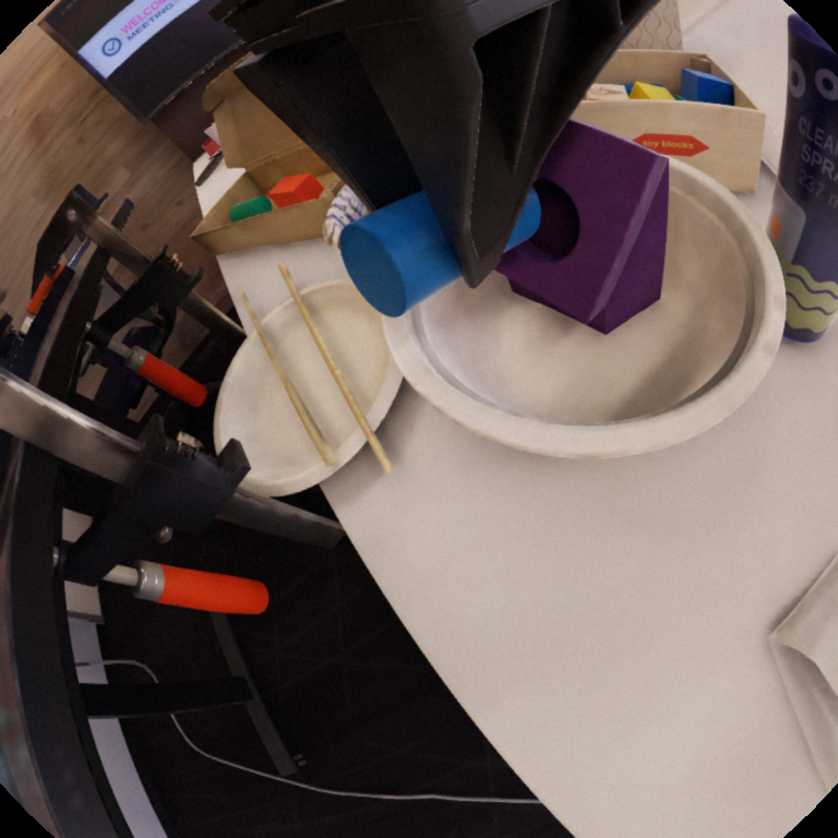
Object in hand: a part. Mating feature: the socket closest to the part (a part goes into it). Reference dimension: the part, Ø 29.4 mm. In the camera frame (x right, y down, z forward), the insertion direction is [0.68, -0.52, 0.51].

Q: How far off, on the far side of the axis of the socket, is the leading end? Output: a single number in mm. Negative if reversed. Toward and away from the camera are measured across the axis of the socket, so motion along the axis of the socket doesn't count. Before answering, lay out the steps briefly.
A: Leading end at (506,203), socket at (537,221)
Gap along the axis ≈ 5.0 mm
Pushed straight in, it lands at (513,201)
Its miss has a component of 16.8 px farther from the camera
Scale that way ≈ 2.38 px/mm
Offset = 16.8 / 2.38 = 7.1 mm
So: +7.1
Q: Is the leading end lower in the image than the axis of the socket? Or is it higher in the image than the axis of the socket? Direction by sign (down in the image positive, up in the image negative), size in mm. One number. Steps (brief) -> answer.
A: Leading end at (506,203), socket at (537,221)
Gap along the axis ≈ 5.0 mm
Pushed straight in, it lands at (513,201)
Its miss has a component of 24.6 px up in the image
Scale that way ≈ 2.75 px/mm
Offset = 24.6 / 2.75 = 8.9 mm
So: -8.9
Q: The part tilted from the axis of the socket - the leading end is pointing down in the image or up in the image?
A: Up
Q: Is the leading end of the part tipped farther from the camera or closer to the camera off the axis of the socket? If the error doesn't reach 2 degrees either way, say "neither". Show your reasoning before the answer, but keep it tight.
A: If it were straight, the part would be seen about 32° from end-on
It's seen about 43° from end-on
Its rear end leans 43 - 32 = 11° farther from the camera, so its leading end points closer to the camera
So: Closer
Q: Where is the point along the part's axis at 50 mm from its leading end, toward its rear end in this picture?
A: (395,258)
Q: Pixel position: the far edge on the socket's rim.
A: (501,229)
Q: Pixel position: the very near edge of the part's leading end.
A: (538,195)
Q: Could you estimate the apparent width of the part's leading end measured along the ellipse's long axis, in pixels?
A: 82 px
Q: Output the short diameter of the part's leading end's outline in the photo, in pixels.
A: 59 px
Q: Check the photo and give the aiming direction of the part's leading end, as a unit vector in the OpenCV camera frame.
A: [0.74, -0.60, 0.31]
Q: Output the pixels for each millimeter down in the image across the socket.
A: 2.8
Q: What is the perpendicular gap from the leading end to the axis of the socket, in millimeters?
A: 11.4 mm
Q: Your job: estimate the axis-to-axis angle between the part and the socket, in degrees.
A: 13 degrees
